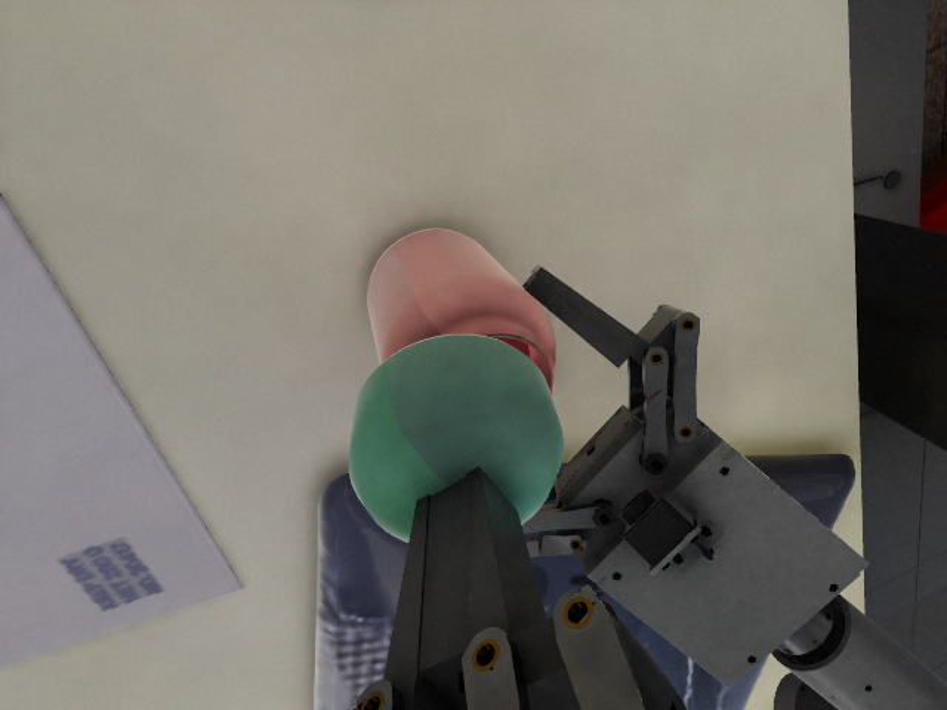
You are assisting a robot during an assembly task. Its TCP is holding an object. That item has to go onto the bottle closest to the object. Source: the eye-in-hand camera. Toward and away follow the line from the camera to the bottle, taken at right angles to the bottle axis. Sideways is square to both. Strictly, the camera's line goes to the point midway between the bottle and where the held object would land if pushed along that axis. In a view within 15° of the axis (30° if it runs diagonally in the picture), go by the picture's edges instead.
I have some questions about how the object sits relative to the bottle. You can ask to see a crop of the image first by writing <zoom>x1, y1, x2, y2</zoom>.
<zoom>230, 250, 640, 660</zoom>
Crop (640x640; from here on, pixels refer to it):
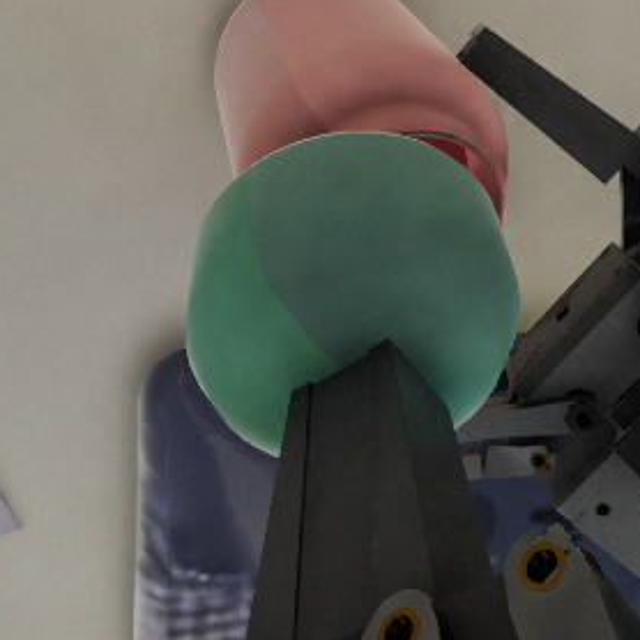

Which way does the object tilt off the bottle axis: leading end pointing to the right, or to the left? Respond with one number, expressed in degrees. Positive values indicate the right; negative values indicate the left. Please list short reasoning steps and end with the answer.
Leading end at (347, 259)
30 mm back along its center line: (357, 349)
If it were straight, that would be at (377, 337)
The difference has a component of 23.8 px to the left
At about 4.85 px/mm, that's 23.8 / 4.85 = 4.9 mm
Its back end leans asin(4.9 / 30) = 9° that way, so its leading end points to the right
=> 9

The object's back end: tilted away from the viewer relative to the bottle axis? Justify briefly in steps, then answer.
If it were straight, the object would be seen about 35° from end-on
It's seen about 38° from end-on
Its back end leans 38 - 35 = 3° away from the viewer, so its leading end points toward the viewer
=> Yes

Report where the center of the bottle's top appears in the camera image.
(403, 226)

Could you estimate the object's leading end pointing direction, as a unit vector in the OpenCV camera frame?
[-0.11, -0.52, 0.85]
